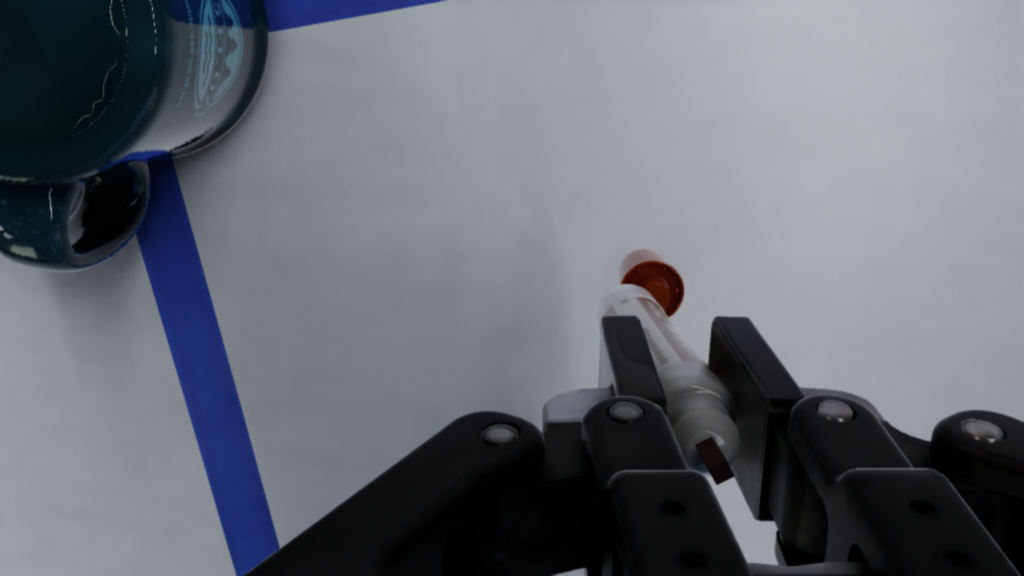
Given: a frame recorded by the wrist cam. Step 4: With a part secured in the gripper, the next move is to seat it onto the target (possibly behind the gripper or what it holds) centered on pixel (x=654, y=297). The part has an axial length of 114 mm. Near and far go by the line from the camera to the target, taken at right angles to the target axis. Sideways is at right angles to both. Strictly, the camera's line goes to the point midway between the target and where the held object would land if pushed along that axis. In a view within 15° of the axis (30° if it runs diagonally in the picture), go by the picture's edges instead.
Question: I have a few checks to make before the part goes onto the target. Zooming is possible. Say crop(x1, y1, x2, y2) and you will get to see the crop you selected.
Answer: crop(540, 230, 690, 380)
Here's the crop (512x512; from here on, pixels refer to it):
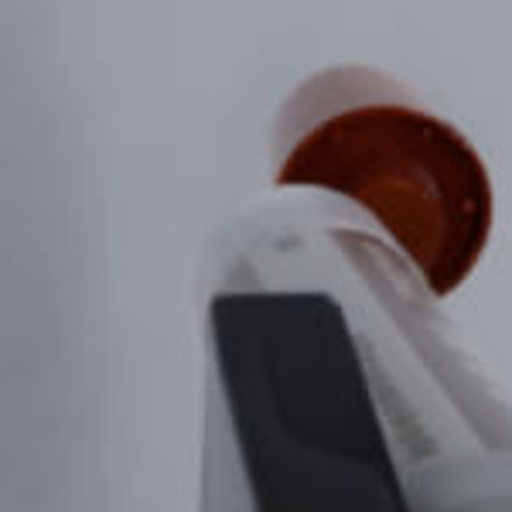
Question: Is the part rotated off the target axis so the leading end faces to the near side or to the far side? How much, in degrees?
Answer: 4 deg to the far side
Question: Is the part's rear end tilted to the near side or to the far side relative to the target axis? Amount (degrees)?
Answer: 4 deg to the near side
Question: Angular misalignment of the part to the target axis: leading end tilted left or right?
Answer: left
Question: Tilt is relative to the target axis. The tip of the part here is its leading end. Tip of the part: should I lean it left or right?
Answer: Right.
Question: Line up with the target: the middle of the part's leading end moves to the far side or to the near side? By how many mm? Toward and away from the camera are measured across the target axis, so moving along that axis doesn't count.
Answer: 1.2 mm to the near side
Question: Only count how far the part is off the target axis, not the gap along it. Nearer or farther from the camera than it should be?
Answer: farther
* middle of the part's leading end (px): (294, 291)
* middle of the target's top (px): (390, 231)
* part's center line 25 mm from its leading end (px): (338, 363)
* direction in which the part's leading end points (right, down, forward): [0.00, -0.18, 0.98]
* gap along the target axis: 2.4 mm
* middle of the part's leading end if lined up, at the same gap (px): (394, 239)
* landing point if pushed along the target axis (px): (291, 282)
